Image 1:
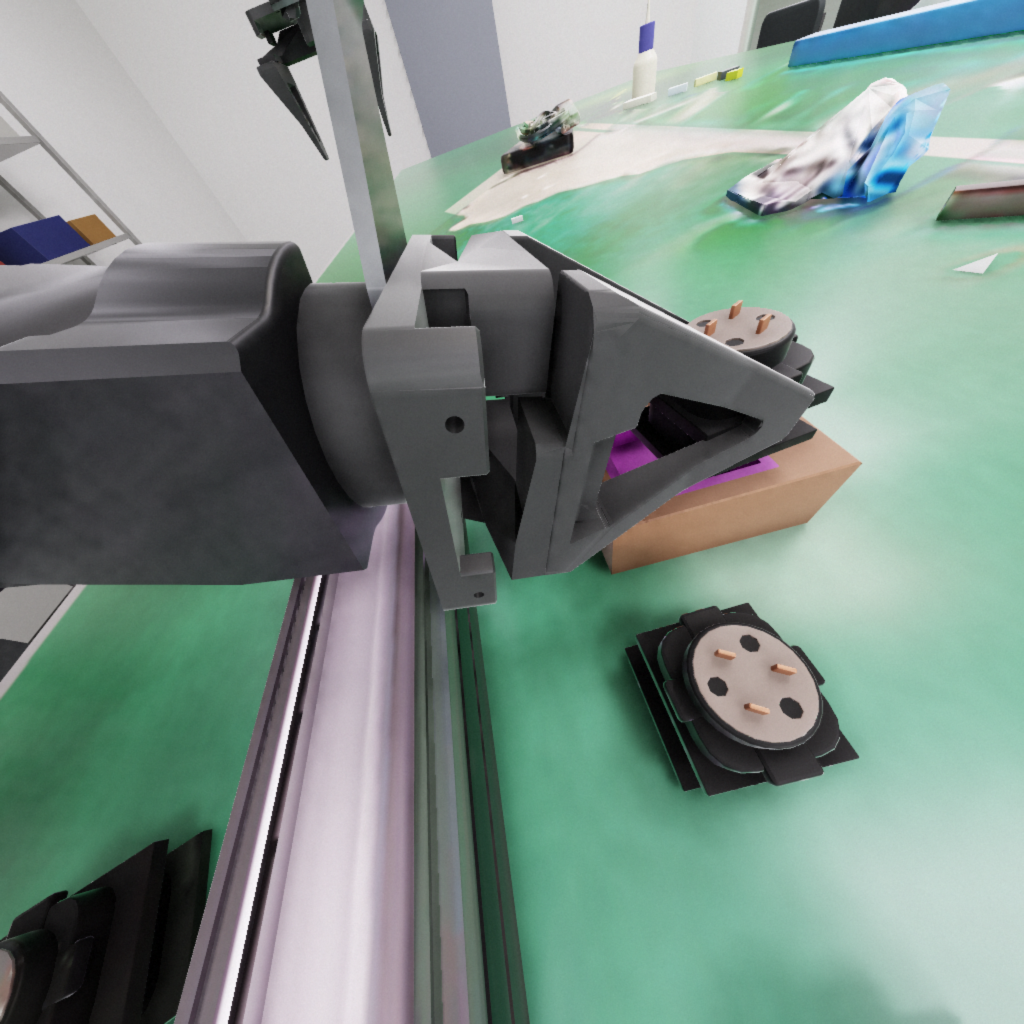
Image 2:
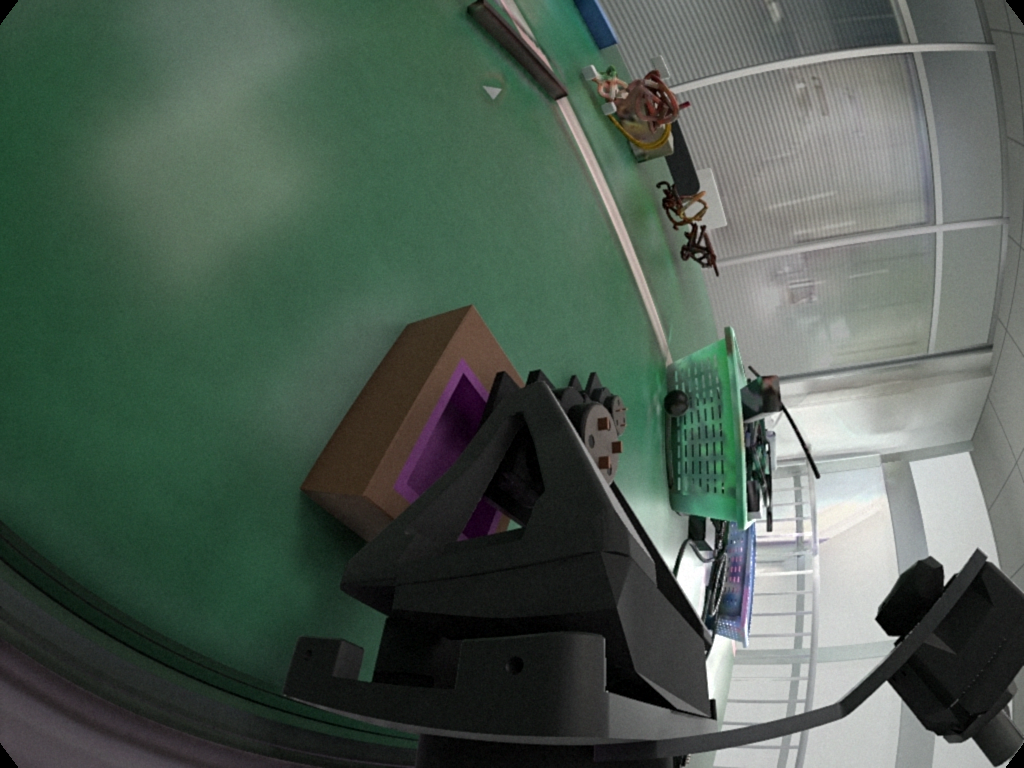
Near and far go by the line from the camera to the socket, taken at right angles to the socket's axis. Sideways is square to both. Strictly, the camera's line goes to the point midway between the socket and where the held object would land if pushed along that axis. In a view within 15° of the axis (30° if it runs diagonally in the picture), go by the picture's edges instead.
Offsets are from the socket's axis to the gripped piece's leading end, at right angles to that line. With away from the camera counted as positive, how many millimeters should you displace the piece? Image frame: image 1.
0.7 mm
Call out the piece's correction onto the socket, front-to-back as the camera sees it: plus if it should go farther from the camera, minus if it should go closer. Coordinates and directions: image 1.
+0.7 mm
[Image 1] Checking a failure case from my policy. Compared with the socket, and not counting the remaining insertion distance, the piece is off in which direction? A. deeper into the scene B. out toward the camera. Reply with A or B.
B
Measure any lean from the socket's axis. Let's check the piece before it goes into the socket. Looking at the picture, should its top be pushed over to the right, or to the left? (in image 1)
Right
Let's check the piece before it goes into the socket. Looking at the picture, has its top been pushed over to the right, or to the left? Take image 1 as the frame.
Left
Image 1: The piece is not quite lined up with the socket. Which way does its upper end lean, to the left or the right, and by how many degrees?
To the left, 2°
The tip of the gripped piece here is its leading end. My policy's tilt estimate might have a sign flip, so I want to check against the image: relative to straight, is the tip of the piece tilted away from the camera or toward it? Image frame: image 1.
The tip is tilted toward the camera.
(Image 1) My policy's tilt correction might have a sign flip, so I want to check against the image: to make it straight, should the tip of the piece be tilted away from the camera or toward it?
The tip should be tilted away from the camera.
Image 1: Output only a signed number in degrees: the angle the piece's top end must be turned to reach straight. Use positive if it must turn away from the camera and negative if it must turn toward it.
-3
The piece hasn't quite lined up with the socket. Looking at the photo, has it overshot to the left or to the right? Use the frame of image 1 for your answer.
It has overshot to the right.
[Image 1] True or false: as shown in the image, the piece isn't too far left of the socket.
True
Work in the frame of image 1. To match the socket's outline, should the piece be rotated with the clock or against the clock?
with
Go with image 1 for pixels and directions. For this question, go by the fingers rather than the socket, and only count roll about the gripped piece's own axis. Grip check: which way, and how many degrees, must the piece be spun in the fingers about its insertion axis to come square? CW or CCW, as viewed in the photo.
CW 6°
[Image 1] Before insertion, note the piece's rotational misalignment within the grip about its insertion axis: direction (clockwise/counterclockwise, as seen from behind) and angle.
Counterclockwise, 6°
